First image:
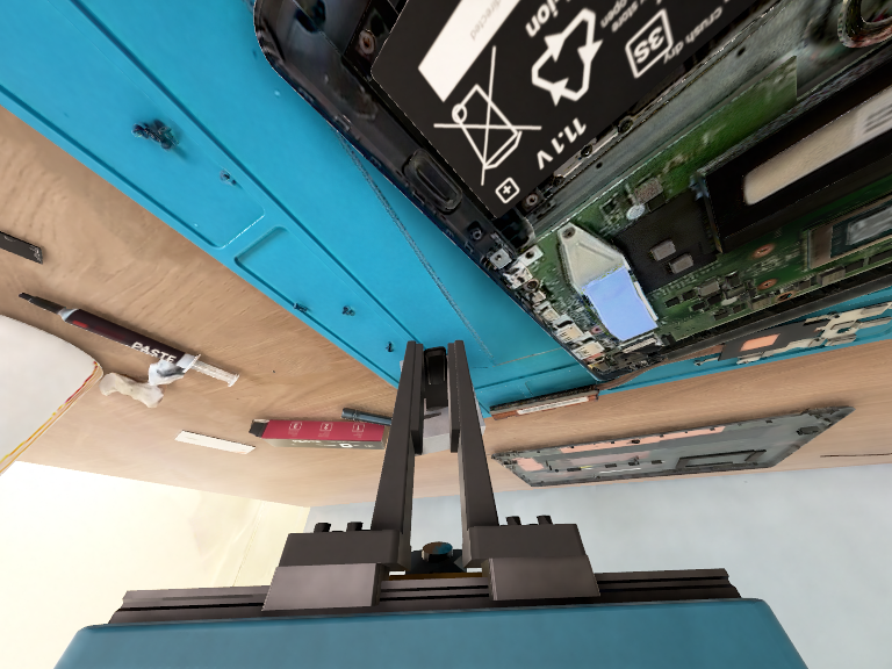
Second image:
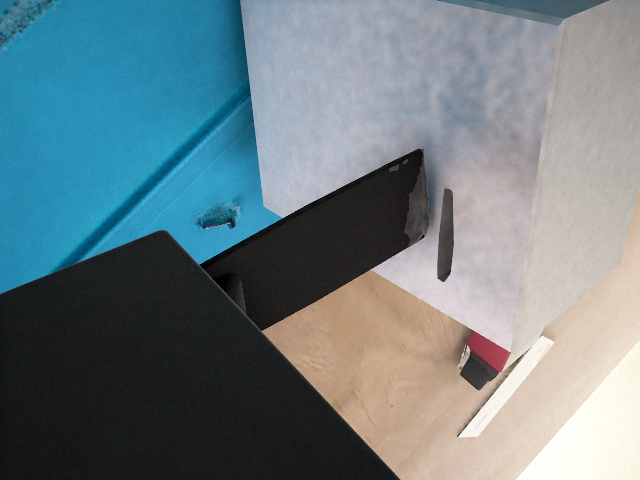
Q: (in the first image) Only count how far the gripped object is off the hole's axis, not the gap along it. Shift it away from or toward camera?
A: Toward

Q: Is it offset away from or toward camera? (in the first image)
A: Away

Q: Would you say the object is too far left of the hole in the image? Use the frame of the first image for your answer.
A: No
